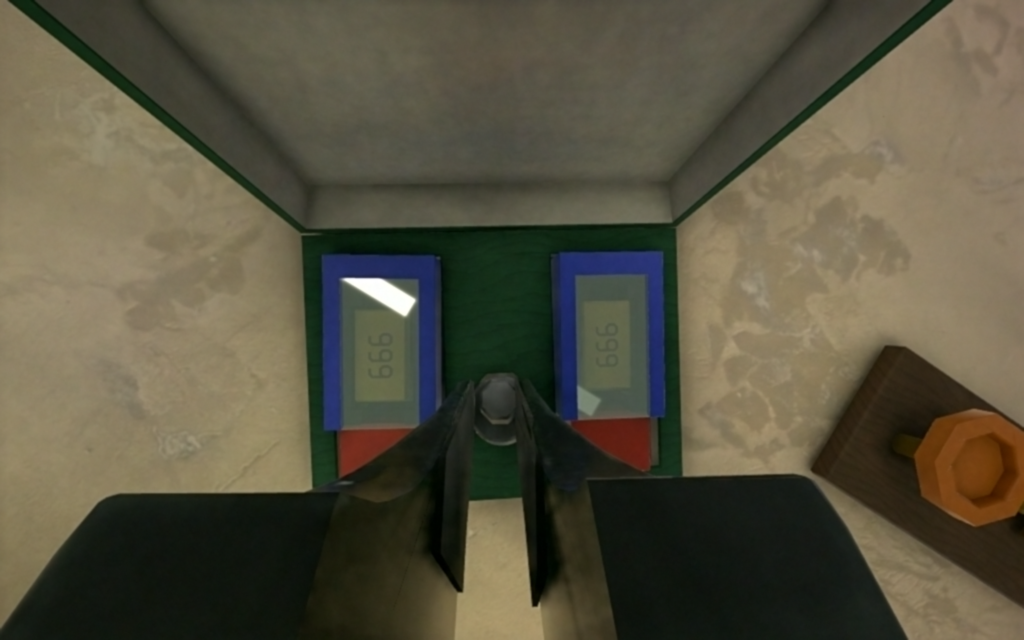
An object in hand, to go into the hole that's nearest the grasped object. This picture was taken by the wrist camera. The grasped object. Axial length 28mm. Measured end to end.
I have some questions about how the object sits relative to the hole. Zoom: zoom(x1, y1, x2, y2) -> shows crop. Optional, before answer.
zoom(420, 330, 580, 490)
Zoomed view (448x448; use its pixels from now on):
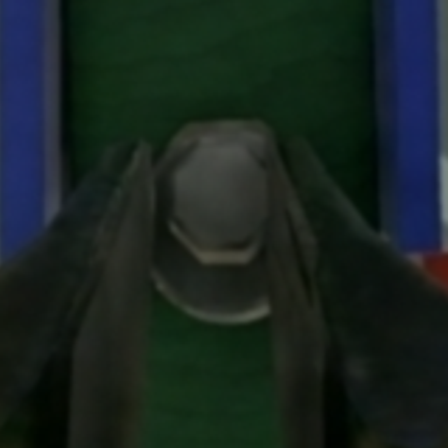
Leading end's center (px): [229, 233]
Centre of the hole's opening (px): [227, 209]
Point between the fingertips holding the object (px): [220, 122]
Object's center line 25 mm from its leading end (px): [223, 199]
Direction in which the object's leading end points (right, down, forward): [0.01, 0.40, 0.91]
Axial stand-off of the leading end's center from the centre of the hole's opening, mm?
Hard to tell when looking along the axis: probably 10 to 29 mm. A look from the side would settle it.
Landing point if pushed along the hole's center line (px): [225, 211]
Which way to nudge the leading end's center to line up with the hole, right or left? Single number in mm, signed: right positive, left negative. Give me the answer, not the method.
0
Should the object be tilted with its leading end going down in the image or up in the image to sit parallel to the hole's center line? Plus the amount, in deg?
Up, 25°
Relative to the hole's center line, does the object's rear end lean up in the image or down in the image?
Up
